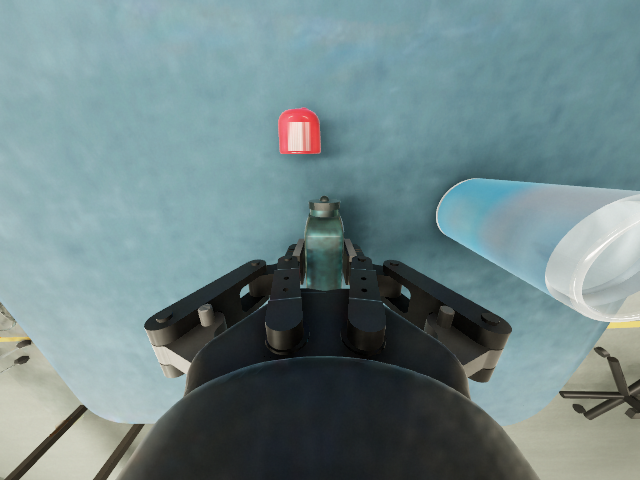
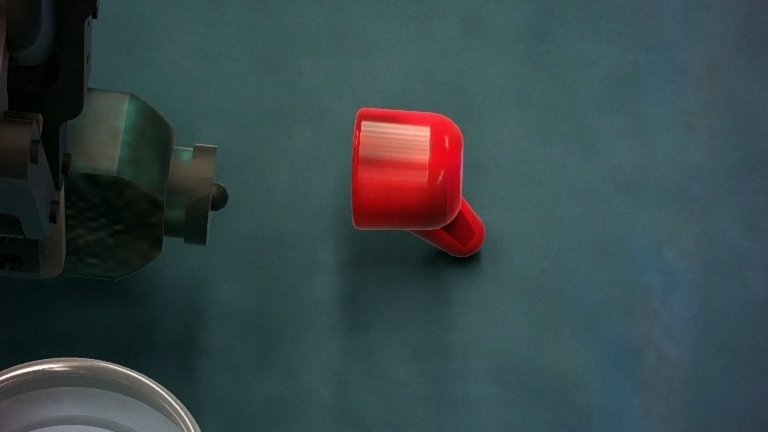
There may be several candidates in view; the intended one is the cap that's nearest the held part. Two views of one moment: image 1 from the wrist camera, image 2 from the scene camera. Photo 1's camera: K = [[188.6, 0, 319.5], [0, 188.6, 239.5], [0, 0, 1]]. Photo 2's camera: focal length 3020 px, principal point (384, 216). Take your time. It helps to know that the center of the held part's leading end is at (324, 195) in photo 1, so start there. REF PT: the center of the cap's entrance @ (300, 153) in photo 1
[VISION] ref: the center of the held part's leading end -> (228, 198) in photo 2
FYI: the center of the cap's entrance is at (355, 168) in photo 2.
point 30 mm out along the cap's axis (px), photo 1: (303, 196)
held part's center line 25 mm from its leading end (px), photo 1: (324, 228)
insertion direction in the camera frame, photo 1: [-0.01, -0.90, -0.43]
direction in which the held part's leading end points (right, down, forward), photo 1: [0.00, -0.94, -0.34]
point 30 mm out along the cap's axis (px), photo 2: (228, 163)
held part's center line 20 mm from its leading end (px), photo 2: (142, 189)
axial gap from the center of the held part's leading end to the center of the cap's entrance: 27.7 mm
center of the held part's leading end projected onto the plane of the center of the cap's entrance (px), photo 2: (349, 203)
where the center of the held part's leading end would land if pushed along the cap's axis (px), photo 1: (324, 153)
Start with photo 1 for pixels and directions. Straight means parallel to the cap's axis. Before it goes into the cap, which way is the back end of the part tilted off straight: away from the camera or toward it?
The back end is tilted 5.6° toward the camera.
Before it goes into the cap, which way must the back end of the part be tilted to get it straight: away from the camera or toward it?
The back end must be tilted 5.6° away from the camera.
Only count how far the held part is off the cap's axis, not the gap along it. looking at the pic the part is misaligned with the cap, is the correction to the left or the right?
to the left
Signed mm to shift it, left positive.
16.1 mm
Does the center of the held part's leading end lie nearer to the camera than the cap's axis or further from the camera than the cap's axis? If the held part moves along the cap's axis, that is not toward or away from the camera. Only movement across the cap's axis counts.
nearer
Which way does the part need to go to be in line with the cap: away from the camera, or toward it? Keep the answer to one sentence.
It needs to go away from the camera.
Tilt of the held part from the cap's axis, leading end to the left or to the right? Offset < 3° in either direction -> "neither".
neither
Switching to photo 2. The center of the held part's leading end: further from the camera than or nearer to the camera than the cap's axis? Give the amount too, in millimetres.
16.4 mm nearer
